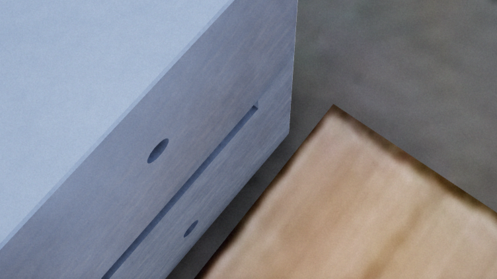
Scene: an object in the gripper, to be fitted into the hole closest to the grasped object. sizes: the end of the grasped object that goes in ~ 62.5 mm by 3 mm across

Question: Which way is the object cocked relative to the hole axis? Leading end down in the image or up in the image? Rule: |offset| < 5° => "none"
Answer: none

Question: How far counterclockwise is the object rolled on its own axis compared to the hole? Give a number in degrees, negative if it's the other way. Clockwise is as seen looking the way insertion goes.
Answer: 9

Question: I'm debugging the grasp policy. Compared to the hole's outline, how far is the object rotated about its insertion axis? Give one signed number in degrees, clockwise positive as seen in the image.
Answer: -9°

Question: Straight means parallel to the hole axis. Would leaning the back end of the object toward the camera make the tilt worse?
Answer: Yes

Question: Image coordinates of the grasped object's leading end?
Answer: (261, 197)

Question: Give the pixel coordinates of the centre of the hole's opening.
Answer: (177, 196)

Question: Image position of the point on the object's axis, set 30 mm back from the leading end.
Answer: (349, 266)

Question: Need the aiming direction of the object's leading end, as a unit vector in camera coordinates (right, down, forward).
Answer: [-0.75, -0.51, 0.43]

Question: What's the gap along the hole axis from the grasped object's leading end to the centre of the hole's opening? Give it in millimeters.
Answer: 17.5 mm

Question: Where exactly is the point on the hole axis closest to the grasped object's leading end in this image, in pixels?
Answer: (228, 238)

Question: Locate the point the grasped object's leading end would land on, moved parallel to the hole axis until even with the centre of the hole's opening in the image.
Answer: (210, 157)

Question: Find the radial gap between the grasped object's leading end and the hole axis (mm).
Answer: 13.4 mm
